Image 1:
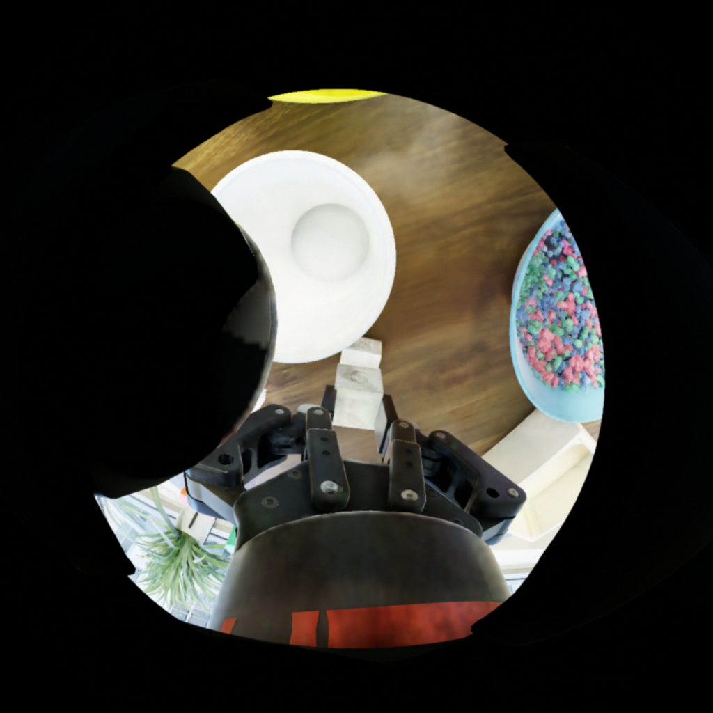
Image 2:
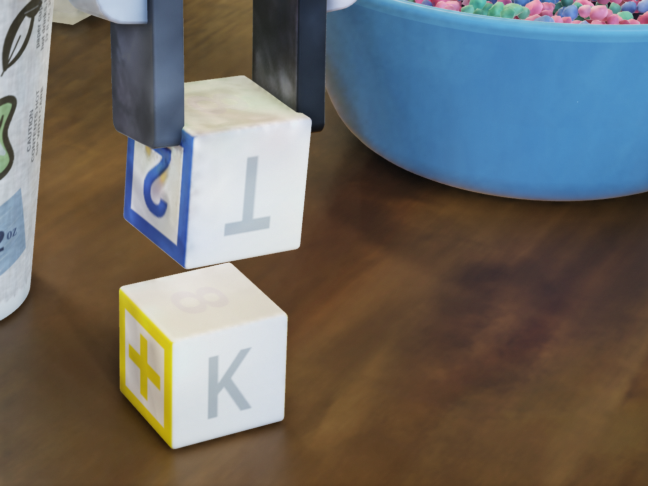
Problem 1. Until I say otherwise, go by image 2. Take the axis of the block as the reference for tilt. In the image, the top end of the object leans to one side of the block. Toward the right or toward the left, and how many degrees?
Toward the right, 3°
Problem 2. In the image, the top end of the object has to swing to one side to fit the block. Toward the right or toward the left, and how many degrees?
Toward the left, 3°
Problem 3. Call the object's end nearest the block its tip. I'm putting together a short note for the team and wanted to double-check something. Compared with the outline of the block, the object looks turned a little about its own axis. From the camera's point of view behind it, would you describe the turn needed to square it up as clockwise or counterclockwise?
Clockwise
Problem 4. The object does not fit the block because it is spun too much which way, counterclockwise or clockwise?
counterclockwise
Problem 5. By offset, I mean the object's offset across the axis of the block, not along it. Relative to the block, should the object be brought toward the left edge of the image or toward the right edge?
It should be brought toward the left edge.
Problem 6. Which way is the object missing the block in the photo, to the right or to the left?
It's missing it to the right.
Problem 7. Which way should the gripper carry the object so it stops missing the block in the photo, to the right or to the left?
It should carry it to the left.
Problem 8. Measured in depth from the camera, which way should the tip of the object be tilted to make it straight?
Away from the camera
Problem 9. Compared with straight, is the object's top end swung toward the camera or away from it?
The top end is swung away from the camera.
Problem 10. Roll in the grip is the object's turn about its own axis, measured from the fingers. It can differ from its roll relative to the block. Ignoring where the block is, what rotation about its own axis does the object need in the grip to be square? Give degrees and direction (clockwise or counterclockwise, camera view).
3° clockwise
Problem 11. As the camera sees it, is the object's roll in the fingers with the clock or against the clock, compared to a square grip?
against the clock
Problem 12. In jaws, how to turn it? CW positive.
+3°
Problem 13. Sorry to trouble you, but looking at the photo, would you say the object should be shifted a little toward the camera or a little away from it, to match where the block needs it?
away
